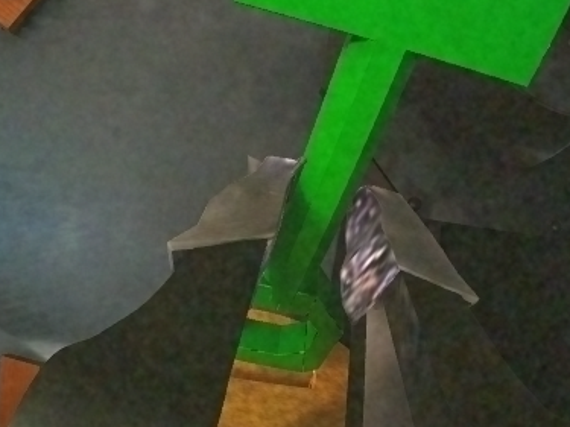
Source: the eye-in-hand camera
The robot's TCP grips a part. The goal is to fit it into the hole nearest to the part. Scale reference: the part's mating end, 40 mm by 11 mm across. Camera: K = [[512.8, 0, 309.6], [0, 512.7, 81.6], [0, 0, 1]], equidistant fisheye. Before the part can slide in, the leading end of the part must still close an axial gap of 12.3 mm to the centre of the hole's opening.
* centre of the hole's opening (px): (256, 370)
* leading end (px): (253, 348)
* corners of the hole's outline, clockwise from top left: (196, 349), (314, 368), (318, 389), (192, 370)
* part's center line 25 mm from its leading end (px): (271, 309)
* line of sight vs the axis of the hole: 52.7°
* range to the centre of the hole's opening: 17.8 cm
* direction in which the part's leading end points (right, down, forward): [-0.27, 0.82, 0.51]
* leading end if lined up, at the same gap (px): (262, 341)
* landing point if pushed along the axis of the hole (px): (247, 377)
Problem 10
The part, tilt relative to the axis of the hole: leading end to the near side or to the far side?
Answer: far side
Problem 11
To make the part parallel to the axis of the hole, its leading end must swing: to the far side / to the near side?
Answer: near side
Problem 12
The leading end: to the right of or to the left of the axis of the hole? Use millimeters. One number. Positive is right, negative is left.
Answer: -2
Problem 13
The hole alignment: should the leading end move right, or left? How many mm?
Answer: 2 mm right
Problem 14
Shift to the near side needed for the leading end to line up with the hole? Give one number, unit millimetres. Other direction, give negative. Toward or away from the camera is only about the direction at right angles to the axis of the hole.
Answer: -5
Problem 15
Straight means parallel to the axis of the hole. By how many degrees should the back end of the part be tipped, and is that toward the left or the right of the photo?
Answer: 5.6°, toward the left.
